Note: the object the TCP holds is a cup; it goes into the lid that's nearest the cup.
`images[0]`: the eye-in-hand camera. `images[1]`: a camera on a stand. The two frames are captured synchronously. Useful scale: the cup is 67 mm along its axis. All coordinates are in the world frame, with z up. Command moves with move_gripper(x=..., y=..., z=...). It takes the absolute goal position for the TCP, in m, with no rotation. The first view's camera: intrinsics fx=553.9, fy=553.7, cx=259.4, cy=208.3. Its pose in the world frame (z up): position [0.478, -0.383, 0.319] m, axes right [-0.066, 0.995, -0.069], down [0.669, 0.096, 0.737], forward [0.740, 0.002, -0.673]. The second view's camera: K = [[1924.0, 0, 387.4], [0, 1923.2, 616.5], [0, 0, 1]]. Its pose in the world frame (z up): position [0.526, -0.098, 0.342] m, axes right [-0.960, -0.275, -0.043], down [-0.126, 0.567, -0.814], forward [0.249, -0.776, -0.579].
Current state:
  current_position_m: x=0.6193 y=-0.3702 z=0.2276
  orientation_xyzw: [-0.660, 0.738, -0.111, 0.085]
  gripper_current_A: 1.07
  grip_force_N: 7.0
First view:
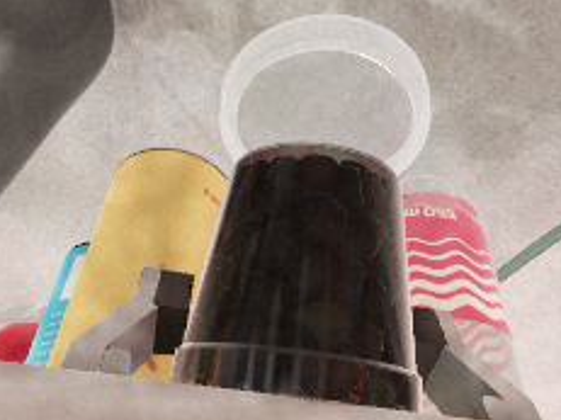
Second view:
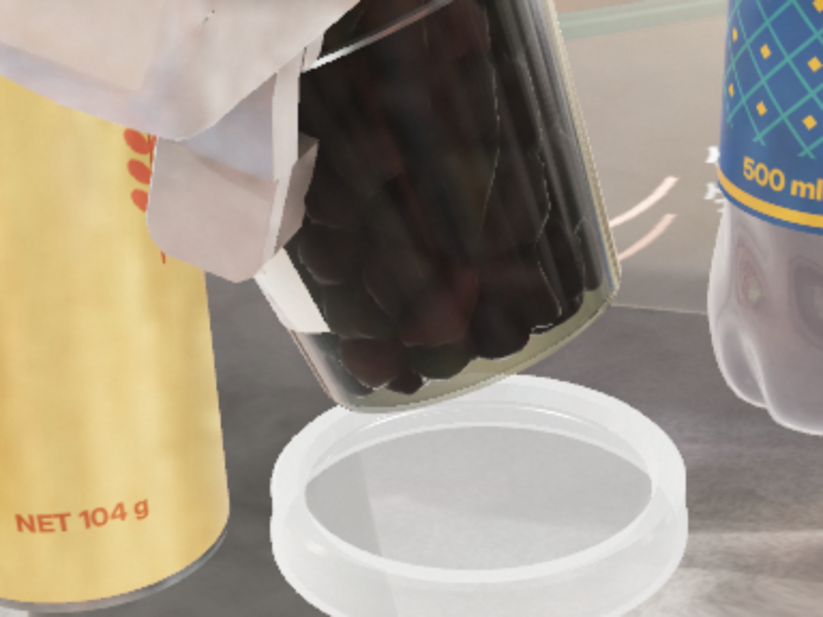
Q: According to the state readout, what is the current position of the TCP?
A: x=0.6193 y=-0.3702 z=0.2276
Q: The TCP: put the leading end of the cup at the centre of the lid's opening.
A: move_gripper(x=0.6186, y=-0.3675, z=0.2043)
